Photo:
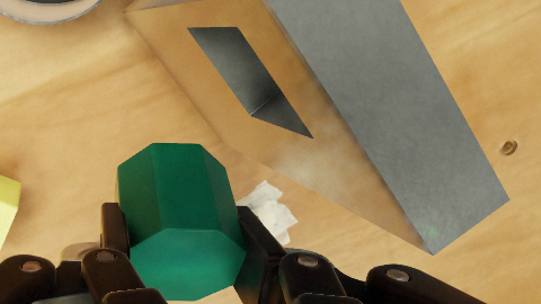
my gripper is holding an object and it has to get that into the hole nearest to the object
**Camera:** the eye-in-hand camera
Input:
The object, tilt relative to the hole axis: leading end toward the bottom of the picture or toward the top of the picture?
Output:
down

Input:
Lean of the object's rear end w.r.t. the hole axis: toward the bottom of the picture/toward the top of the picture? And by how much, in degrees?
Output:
8° up

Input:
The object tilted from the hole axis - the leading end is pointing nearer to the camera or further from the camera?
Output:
nearer

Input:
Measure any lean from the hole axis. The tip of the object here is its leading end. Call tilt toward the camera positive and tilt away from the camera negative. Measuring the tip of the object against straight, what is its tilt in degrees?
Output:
+24°

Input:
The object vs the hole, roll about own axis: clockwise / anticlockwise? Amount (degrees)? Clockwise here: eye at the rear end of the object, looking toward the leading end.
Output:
16° clockwise

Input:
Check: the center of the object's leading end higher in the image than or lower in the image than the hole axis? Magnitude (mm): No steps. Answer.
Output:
24.0 mm lower

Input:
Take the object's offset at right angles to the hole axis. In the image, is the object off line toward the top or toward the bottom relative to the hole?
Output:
Toward the bottom

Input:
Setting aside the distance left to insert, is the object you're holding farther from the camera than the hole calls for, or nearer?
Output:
Nearer

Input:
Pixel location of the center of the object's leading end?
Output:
(223, 195)

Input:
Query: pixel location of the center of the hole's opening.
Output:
(244, 78)

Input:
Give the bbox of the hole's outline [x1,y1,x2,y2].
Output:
[186, 26, 314, 139]

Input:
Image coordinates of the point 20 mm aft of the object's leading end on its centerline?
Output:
(171, 224)

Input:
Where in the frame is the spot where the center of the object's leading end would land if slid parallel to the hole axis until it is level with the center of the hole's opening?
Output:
(300, 133)
